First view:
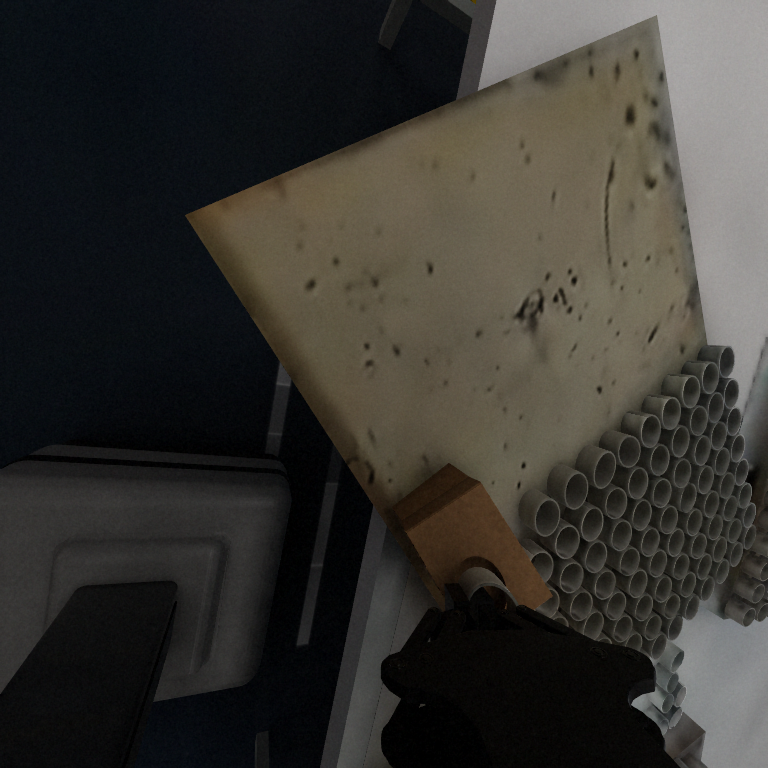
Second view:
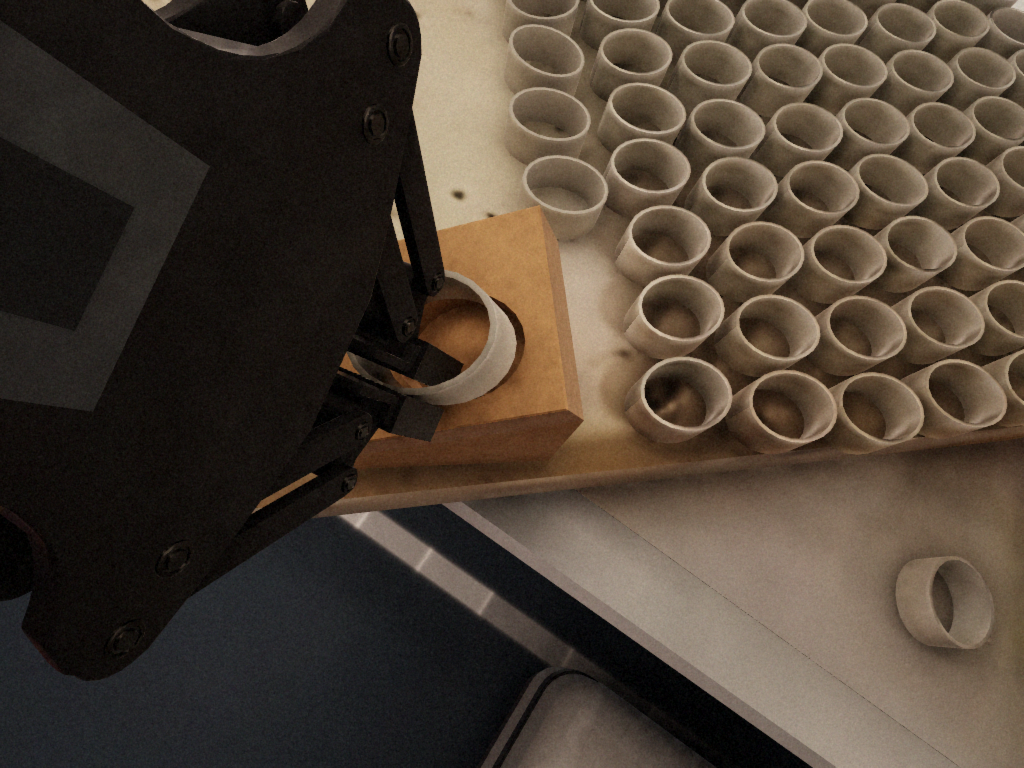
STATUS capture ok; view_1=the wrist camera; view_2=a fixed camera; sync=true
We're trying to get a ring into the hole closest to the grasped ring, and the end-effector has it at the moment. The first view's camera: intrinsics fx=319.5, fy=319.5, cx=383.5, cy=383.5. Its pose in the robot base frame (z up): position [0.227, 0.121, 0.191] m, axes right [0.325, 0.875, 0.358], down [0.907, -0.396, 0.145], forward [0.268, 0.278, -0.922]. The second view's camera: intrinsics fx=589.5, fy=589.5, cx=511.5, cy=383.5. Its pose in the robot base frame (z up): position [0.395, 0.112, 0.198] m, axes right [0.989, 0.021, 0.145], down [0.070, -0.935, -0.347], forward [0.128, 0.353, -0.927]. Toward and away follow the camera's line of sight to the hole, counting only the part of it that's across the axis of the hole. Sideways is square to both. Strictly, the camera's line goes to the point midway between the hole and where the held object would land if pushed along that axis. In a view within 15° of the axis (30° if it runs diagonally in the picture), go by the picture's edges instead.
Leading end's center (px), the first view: (482, 599)
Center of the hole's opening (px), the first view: (480, 588)
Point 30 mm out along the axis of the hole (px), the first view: (500, 618)
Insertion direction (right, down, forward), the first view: [-0.02, 0.15, 0.99]
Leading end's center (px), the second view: (447, 348)
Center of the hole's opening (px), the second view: (458, 346)
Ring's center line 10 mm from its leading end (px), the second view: (431, 339)
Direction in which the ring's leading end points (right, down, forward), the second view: [0.24, 0.16, 0.96]
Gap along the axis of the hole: 8.9 mm
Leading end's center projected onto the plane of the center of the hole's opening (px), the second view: (460, 356)
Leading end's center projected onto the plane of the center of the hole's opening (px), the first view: (477, 591)

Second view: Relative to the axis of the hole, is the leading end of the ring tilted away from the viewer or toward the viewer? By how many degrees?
1° away

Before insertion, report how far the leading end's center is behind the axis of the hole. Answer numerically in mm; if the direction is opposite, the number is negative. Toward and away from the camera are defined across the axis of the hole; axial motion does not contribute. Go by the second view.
-1.9

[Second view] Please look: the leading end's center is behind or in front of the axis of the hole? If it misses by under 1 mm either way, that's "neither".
In front
